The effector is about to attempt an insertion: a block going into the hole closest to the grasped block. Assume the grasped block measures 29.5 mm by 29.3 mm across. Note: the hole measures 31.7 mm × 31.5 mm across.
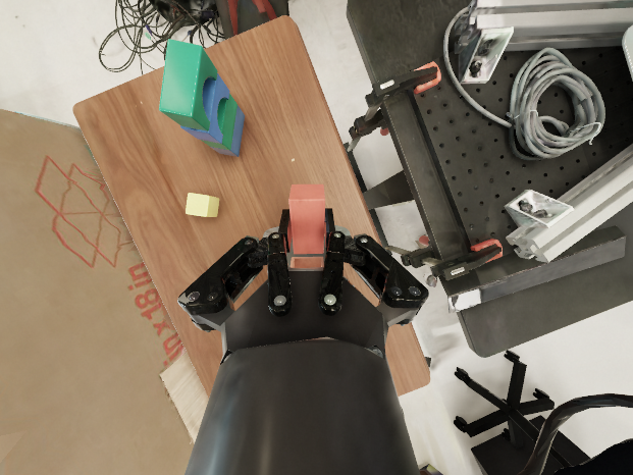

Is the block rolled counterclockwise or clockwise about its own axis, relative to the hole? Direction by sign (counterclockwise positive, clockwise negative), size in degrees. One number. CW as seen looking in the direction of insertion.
1

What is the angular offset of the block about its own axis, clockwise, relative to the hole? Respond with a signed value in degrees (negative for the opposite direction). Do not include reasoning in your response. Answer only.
-1

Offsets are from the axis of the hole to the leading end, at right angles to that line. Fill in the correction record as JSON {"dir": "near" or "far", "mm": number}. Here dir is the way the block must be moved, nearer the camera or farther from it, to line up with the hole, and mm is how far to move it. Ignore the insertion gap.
{"dir": "near", "mm": 10.6}

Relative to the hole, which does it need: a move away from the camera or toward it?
toward

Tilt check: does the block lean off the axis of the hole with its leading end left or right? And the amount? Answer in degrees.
0°

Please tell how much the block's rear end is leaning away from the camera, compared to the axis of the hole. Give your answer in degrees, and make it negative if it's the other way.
0
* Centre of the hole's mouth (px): (306,268)
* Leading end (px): (308,244)
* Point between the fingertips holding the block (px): (308,216)
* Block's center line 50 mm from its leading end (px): (307,201)
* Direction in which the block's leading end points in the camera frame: [-0.01, 0.79, 0.62]
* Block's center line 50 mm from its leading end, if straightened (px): (307,201)
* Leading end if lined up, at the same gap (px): (306,251)
